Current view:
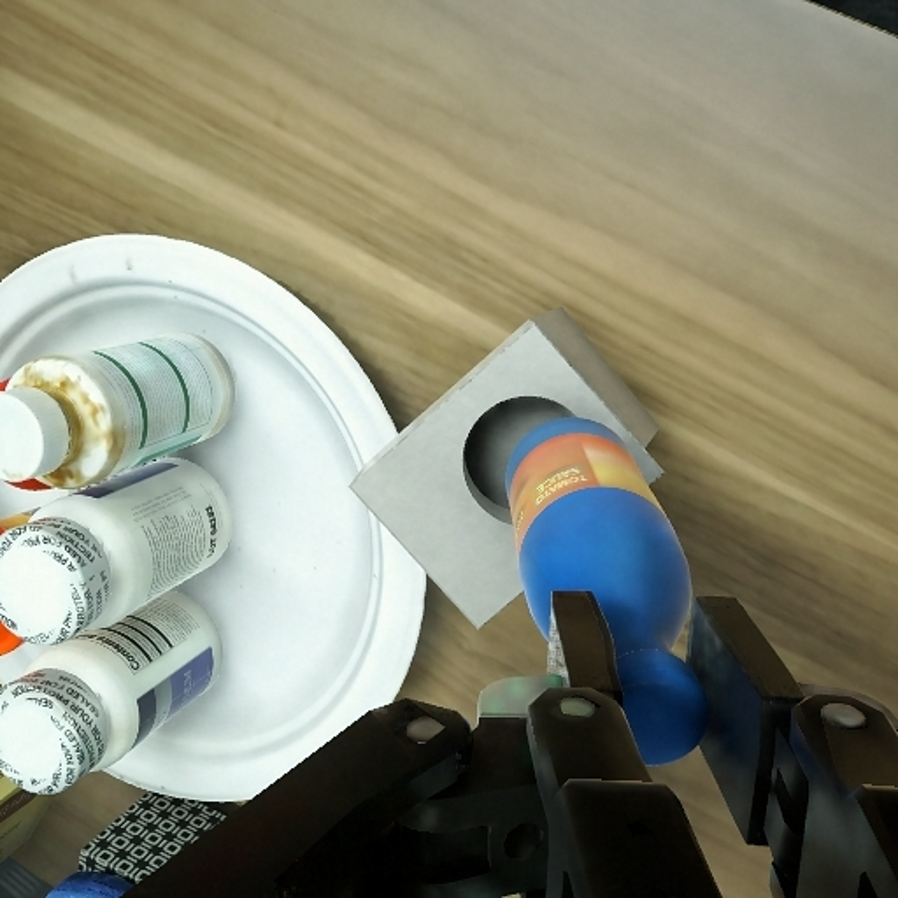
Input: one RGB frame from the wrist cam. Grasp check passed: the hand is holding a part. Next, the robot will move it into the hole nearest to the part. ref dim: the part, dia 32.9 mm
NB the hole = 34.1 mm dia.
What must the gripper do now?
Tilt the part's tail end 2 degrees left and 10 degrees up in the image, pivoting on its leading end. Move the part 10.2 mm left and 3.3 mm up in the image. Then push it straight in.
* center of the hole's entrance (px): [528, 462]
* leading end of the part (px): [570, 478]
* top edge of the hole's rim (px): [529, 395]
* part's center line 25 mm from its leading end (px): [583, 515]
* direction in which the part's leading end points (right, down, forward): [-0.01, -0.31, 0.95]
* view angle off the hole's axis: 9 degrees
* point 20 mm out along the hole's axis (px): [532, 475]
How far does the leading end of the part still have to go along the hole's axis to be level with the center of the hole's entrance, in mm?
Unclear when looking along the axis: roughly 0 to 27 mm. A side view would help.
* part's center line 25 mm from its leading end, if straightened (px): [579, 497]
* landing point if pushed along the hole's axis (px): [568, 475]
